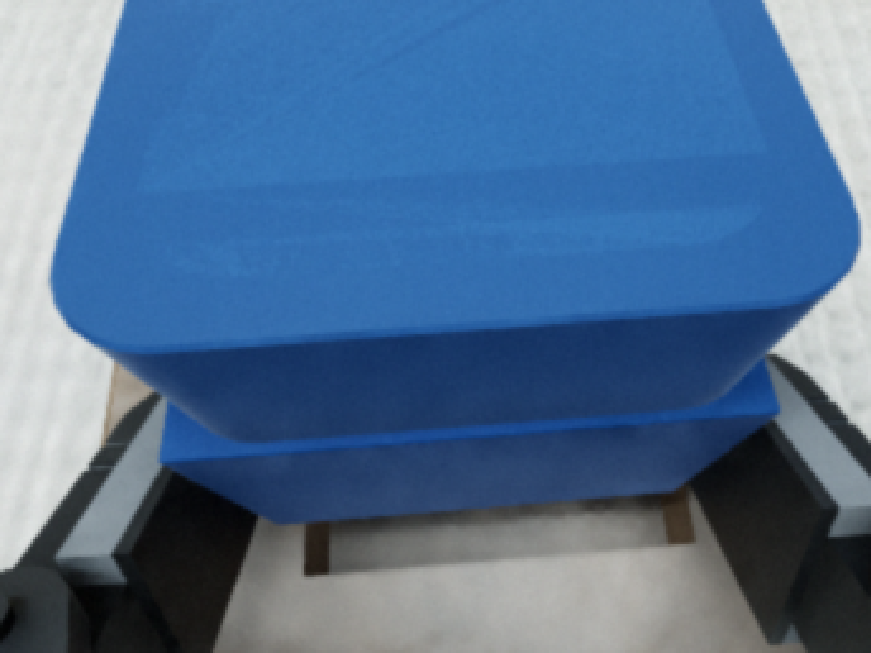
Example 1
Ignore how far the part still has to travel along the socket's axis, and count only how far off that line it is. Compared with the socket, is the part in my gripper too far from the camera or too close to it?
It's too far from the camera.
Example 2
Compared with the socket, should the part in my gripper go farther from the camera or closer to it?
It should go closer to the camera.
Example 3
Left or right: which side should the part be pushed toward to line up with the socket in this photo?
right
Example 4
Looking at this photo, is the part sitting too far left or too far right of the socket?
It's sitting too far left.
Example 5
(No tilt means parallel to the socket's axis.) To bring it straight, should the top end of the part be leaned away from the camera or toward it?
Lean it 4 degrees toward the camera.
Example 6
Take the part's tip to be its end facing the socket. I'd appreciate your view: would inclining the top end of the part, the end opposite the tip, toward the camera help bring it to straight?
Yes
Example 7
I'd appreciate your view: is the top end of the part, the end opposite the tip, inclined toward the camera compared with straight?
No
